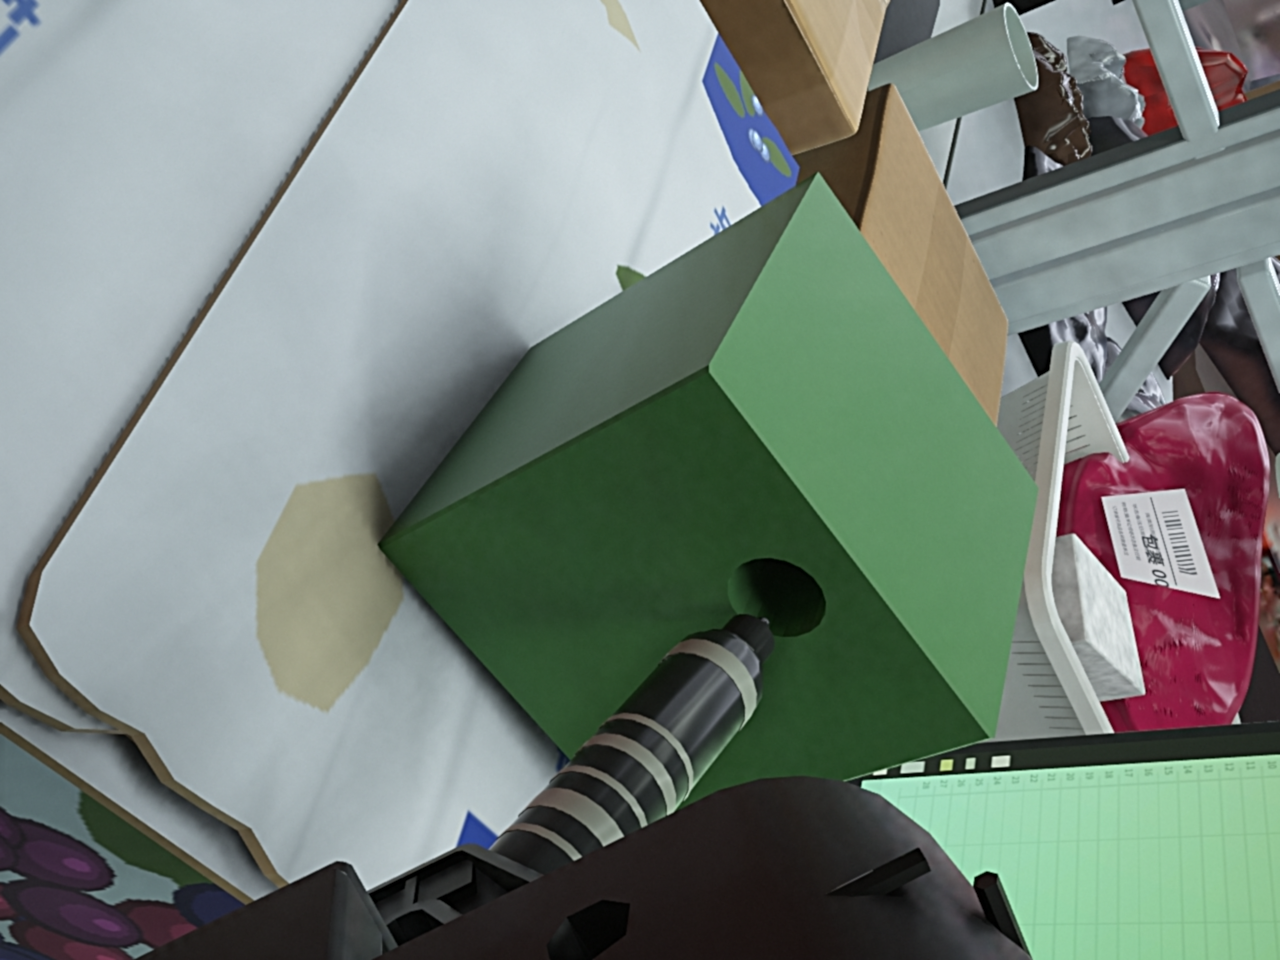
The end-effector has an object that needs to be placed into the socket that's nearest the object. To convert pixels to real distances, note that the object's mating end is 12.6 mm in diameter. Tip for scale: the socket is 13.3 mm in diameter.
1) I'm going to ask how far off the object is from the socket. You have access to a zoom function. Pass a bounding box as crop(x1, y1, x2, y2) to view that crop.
crop(580, 500, 990, 910)
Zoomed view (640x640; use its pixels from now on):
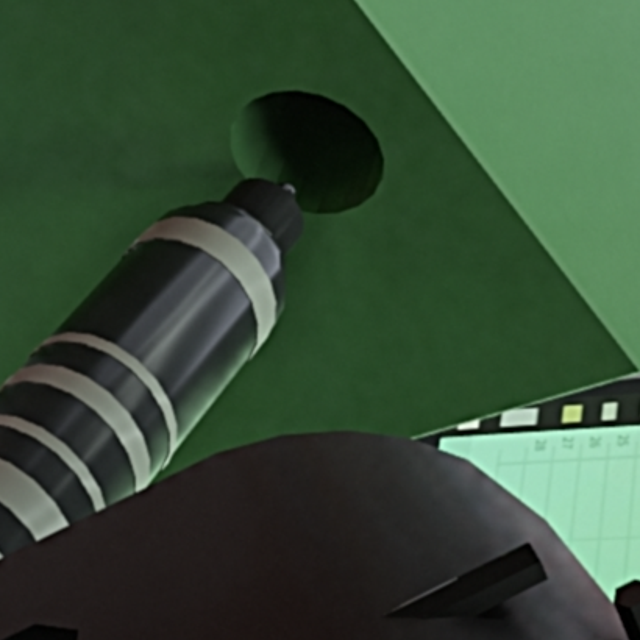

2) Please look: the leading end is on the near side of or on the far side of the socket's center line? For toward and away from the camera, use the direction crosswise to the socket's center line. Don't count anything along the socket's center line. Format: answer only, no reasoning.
far side

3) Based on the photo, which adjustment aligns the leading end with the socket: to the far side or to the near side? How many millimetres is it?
near side, 2.6 mm

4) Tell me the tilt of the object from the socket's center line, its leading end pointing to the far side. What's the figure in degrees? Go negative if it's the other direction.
2

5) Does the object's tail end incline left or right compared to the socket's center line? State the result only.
left

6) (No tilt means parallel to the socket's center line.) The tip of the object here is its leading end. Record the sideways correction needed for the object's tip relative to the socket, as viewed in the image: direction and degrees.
Left, 13°
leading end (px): [288, 187]
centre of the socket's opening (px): [306, 153]
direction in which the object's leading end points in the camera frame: [0.51, -0.44, 0.74]
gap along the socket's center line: 1.9 mm
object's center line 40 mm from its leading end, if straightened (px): [144, 553]
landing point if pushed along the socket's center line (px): [294, 173]
